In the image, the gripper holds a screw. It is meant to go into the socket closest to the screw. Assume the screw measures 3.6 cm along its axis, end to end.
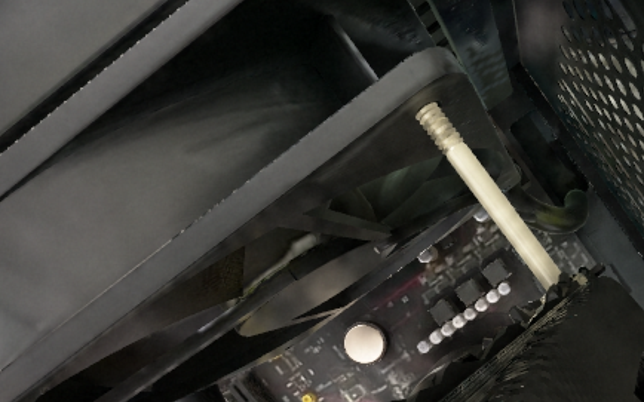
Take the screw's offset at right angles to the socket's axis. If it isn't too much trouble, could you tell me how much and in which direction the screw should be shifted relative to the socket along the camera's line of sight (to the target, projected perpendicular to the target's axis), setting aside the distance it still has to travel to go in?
2.9 mm away from the camera
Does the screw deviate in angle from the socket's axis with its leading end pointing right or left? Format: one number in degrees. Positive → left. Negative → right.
1
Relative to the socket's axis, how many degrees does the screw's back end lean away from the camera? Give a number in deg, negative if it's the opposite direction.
1
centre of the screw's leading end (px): (424, 108)
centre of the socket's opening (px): (429, 110)
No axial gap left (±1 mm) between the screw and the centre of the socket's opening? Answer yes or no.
yes
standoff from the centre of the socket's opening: 0.4 mm
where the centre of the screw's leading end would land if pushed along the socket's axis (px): (422, 105)
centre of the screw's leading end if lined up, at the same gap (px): (430, 113)
